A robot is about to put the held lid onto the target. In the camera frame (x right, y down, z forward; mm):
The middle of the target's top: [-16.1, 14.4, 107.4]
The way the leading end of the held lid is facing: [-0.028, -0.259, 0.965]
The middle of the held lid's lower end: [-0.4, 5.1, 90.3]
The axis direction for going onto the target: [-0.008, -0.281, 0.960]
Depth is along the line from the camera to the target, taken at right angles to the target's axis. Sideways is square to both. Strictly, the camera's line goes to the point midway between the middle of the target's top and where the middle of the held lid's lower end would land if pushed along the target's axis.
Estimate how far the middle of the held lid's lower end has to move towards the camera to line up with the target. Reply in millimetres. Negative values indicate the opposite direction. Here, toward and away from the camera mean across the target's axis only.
-16.5

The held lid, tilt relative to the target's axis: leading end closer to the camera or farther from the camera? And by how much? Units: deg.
farther, 2°

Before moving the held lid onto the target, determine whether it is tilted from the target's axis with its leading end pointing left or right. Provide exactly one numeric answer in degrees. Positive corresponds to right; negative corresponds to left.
-1

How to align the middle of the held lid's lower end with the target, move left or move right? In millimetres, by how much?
left, 12.5 mm
